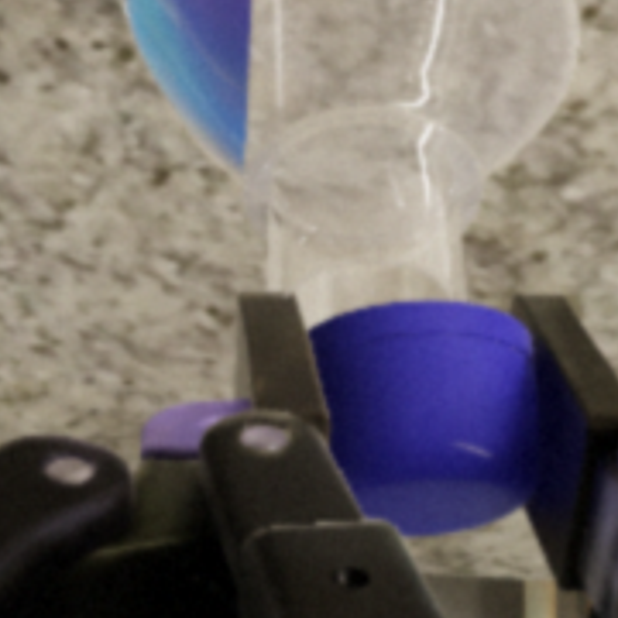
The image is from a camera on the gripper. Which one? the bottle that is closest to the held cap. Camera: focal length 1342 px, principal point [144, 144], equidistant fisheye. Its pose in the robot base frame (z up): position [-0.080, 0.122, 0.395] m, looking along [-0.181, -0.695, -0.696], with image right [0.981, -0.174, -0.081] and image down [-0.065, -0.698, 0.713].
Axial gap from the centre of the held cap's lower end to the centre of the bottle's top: 5.4 mm

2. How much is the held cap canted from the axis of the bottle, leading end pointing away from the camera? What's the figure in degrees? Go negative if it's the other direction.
-11.8

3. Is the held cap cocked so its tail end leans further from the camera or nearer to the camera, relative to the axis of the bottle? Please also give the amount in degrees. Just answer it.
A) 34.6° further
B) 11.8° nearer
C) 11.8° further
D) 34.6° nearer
C
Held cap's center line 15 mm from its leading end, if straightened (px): [414, 459]
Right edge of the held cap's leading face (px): [531, 344]
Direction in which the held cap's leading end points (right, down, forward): [0.03, -0.84, 0.54]
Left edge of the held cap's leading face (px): [287, 360]
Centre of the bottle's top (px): [366, 319]

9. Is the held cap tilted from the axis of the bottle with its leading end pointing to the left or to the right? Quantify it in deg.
Left, 1.1°
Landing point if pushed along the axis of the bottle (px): [407, 317]
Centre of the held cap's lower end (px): [409, 353]
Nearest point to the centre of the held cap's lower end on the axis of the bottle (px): [367, 355]

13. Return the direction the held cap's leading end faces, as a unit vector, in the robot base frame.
[-0.02, 0.20, -0.98]

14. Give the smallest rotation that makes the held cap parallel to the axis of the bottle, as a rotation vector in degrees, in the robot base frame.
[-12, -1, 0]

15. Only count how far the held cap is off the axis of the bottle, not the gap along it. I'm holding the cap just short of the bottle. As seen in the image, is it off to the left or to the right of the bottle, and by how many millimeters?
To the right, 5.1 mm

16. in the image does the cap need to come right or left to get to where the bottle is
left
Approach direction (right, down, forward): [0.08, -0.71, 0.70]
